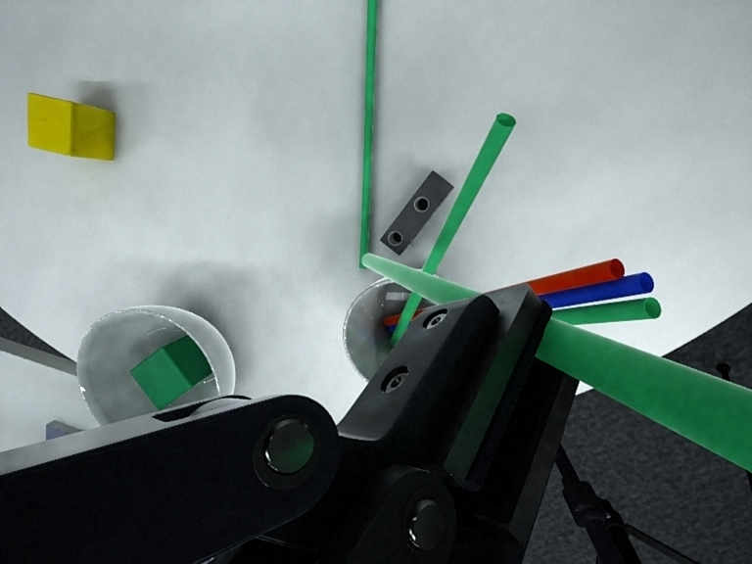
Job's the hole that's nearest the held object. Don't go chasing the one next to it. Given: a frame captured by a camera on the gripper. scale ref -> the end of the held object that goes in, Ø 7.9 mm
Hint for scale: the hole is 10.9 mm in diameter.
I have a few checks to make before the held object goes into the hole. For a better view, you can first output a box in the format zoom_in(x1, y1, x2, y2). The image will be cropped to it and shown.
zoom_in(320, 200, 430, 310)
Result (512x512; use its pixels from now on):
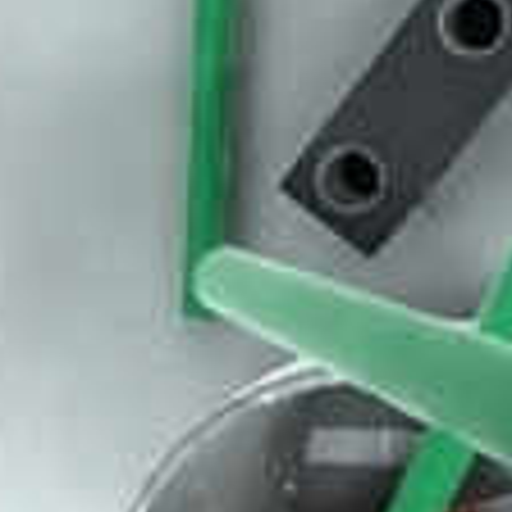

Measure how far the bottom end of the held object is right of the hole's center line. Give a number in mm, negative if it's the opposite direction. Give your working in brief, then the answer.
Leading end at (224, 278), hole at (350, 180)
Gap along the axis ≈ 112.9 mm
Pushed straight in, it lands at (361, 185)
Its miss has a component of 10.8 px right
Scale that way ≈ 5.5 px/mm
Offset = 10.8 / 5.5 = 2.0 mm
So: 2.0

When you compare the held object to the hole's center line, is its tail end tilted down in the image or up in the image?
Up

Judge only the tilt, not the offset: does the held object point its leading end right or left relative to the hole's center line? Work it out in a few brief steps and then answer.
Leading end at (224, 278)
50 mm back along its center line: (339, 329)
If it were straight, that would be at (109, 357)
The difference has a component of 219.1 px right
At about 10.32 px/mm, that's 219.1 / 10.32 = 21.2 mm
Its tail end leans asin(21.2 / 50) = 25° that way, so its leading end points left
So: Left

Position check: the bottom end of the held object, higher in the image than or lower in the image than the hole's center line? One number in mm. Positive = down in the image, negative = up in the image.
1.0

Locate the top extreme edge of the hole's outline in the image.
(350, 149)

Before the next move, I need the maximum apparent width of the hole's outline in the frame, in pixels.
60 px

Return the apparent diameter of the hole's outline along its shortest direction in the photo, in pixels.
59 px

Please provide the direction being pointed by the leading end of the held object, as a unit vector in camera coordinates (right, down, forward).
[-0.24, -0.15, 0.96]

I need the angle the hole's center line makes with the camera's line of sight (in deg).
10°
